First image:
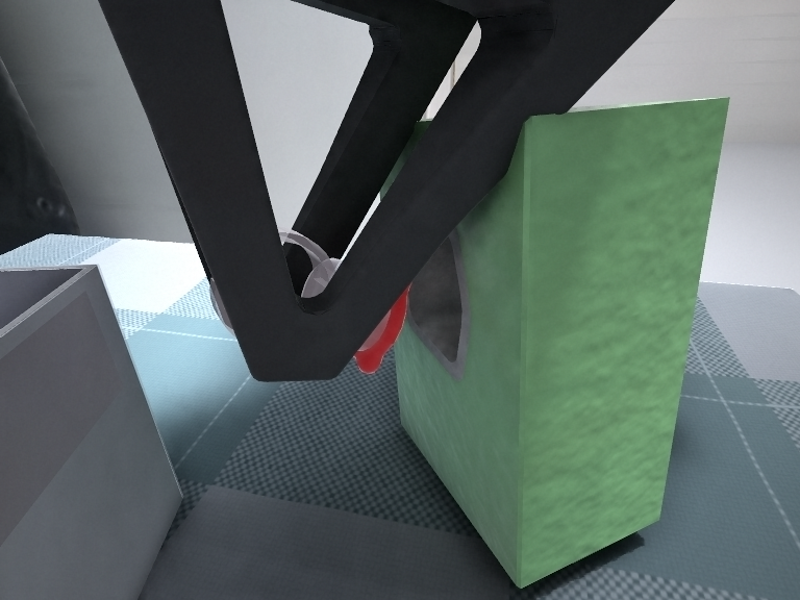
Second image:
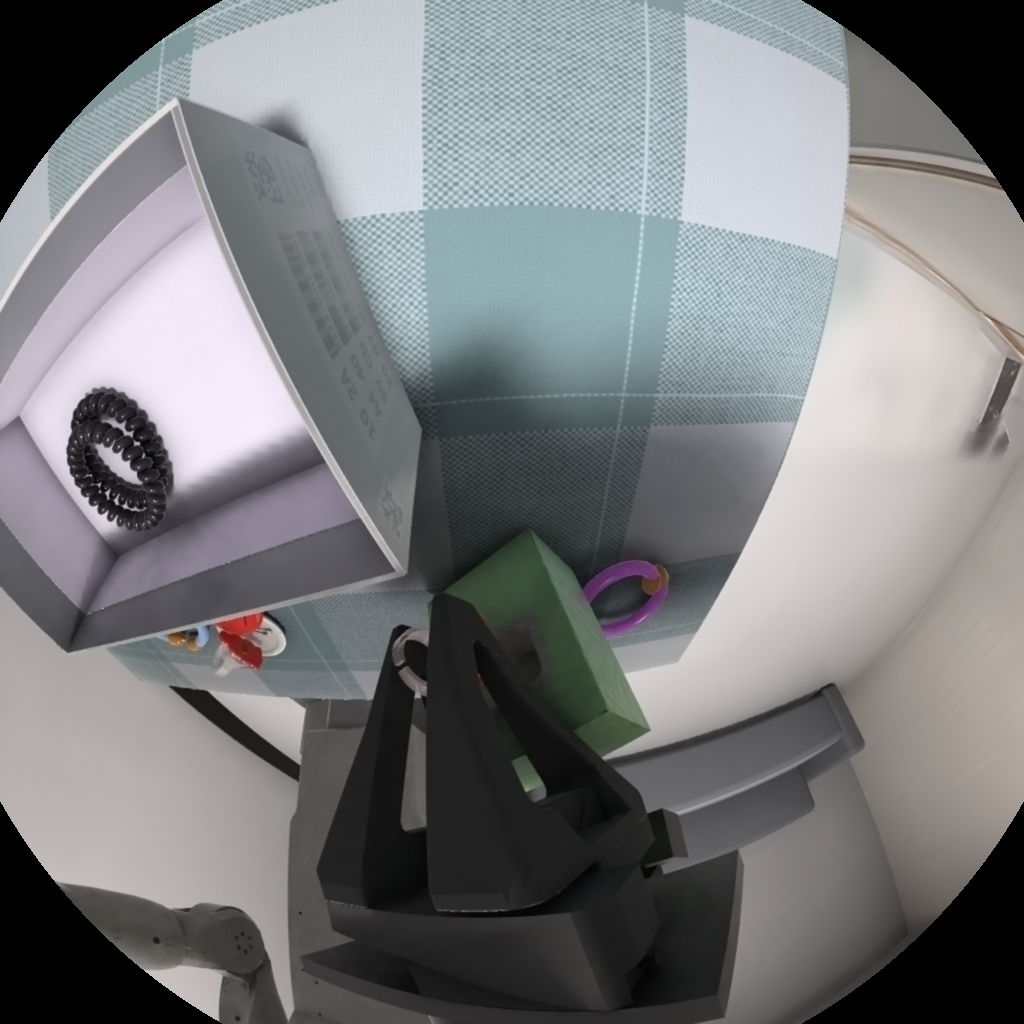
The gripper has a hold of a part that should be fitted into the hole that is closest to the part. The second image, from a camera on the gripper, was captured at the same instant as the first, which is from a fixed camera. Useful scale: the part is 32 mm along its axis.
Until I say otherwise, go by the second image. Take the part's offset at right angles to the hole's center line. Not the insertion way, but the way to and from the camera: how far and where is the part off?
1.8 mm too far from the camera

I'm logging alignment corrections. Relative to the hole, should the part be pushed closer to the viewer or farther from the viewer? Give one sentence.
It should be pushed closer to the viewer.

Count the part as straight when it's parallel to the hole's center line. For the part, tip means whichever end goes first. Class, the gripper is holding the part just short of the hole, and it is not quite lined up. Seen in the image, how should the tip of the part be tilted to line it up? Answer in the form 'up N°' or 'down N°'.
down 26°

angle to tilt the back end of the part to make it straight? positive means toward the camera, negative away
-16°
